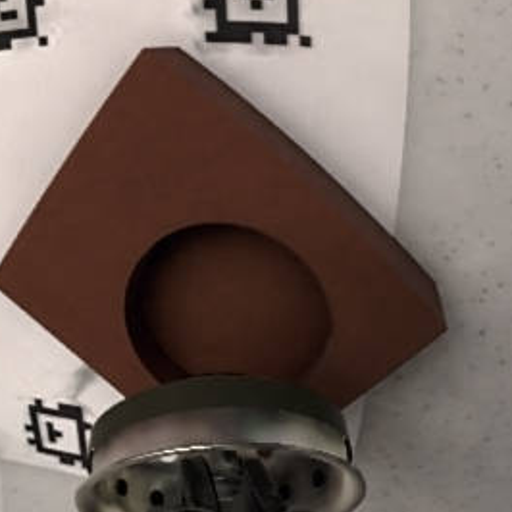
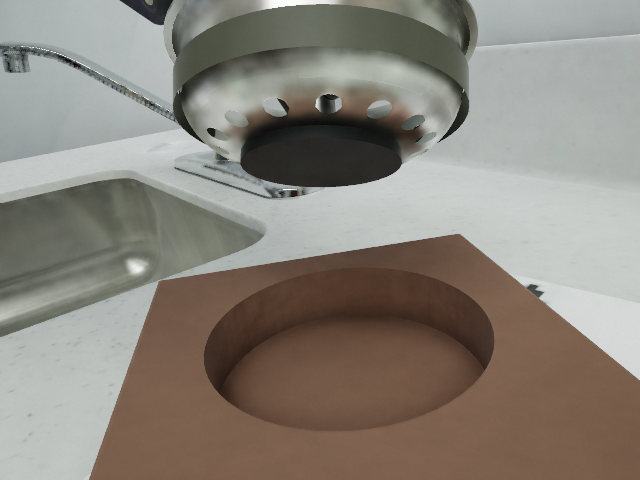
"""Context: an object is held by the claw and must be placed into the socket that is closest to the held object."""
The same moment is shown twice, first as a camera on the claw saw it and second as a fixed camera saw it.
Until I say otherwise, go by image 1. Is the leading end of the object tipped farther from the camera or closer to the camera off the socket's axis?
Closer
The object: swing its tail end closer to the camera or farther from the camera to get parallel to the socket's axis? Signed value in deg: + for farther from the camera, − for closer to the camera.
-20
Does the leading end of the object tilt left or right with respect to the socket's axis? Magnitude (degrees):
Left, 24°
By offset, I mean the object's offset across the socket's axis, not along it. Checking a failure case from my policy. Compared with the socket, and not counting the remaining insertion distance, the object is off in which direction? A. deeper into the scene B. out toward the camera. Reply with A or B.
A
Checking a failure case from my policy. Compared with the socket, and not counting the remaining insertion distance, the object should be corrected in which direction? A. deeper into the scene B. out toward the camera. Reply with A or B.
B
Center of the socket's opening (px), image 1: (224, 326)
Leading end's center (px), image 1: (216, 409)
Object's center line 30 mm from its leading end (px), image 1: (220, 503)
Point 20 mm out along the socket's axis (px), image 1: (211, 352)
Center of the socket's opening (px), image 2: (345, 328)
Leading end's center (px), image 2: (321, 166)
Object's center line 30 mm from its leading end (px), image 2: (320, 60)
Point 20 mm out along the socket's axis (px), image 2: (339, 262)
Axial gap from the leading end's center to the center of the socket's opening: 44 mm
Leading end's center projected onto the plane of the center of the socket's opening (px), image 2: (336, 311)
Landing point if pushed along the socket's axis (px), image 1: (245, 342)
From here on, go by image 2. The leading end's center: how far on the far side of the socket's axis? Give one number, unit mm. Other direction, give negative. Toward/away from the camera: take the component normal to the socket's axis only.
9
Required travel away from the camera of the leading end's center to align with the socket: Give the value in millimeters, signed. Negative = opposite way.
-9
